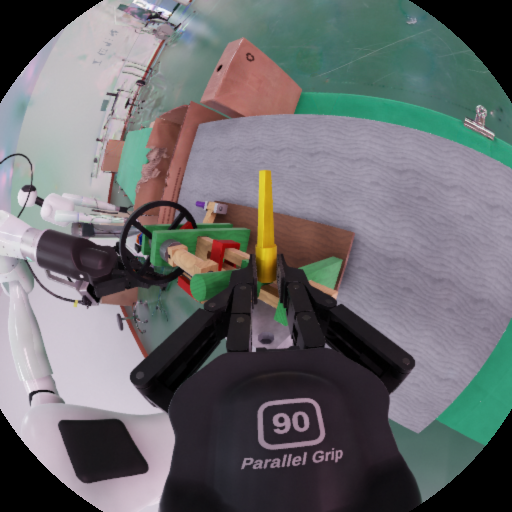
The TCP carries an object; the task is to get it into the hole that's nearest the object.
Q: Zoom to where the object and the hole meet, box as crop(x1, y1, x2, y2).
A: crop(190, 170, 380, 360)
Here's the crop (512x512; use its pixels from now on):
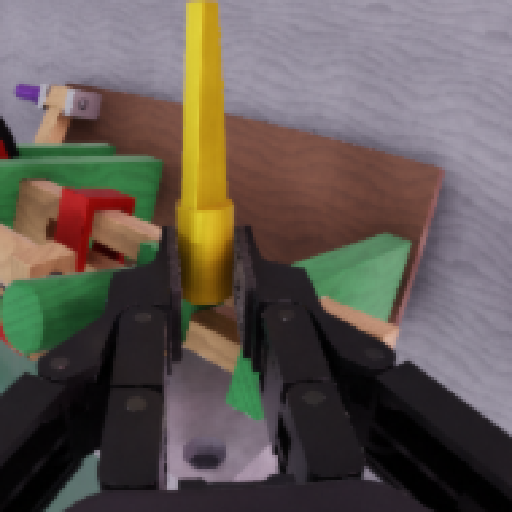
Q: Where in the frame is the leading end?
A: (205, 293)
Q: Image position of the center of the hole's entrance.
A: (205, 452)
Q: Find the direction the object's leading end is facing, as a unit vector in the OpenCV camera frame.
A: [0.02, 0.95, 0.32]
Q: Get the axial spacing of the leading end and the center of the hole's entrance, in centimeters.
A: 8.12
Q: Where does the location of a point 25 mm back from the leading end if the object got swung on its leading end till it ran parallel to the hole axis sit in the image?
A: (204, 219)
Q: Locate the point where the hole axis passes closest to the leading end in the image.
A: (204, 286)
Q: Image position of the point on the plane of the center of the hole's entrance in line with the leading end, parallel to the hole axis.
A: (205, 458)
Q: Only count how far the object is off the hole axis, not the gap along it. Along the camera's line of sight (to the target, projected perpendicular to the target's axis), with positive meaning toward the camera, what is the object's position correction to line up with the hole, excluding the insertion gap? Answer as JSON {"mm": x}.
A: {"mm": -3.3}
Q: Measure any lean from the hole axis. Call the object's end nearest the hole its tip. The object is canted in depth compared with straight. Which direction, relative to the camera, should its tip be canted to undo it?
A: Away from the camera
